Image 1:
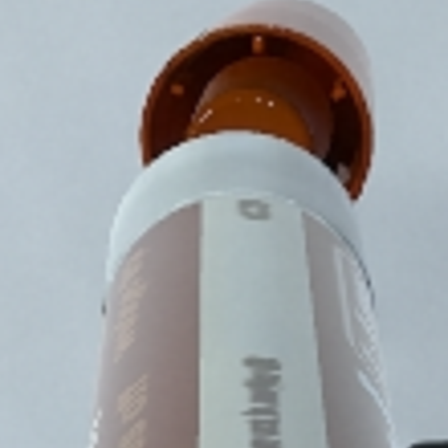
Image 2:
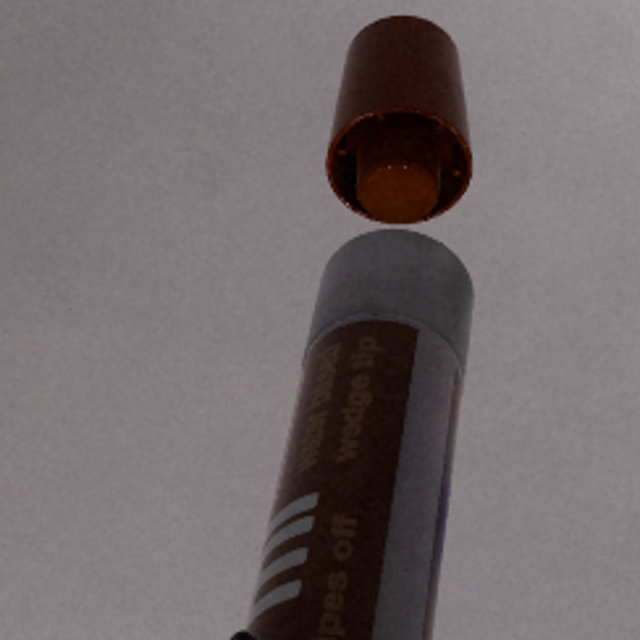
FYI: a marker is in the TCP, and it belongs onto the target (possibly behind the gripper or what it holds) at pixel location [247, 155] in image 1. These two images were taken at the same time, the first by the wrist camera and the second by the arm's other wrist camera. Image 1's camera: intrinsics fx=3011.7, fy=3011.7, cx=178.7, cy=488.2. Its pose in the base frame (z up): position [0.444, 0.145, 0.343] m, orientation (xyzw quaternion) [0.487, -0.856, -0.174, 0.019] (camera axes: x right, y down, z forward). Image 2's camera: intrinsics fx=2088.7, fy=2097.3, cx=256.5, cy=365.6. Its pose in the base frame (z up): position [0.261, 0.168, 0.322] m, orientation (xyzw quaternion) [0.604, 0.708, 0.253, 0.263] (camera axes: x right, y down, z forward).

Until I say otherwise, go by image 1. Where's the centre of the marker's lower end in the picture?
[236, 254]
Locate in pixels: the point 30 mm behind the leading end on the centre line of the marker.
[240, 389]
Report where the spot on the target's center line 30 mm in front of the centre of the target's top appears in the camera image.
[195, 251]
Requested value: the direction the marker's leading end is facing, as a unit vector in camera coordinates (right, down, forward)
[0.01, -0.34, 0.94]
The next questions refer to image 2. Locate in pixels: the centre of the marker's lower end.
[397, 292]
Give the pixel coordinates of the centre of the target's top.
[398, 194]
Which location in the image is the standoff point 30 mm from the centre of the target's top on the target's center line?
[393, 361]
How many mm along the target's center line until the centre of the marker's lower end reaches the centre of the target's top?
21.6 mm
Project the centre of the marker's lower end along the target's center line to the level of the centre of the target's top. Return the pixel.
[400, 175]
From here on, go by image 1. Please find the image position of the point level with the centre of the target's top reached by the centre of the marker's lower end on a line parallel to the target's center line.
[270, 185]
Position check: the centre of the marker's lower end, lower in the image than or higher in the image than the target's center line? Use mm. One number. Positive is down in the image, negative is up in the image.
2.3
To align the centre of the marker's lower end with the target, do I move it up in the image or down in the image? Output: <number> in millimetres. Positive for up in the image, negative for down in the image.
2.3
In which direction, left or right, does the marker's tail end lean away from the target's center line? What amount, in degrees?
Right, 7°
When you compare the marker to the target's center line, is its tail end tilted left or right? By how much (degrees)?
Right, 7°
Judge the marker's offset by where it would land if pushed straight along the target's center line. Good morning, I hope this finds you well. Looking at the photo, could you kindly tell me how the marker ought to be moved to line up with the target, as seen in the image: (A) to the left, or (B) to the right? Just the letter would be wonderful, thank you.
A
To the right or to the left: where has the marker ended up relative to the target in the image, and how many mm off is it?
To the right, 1.7 mm
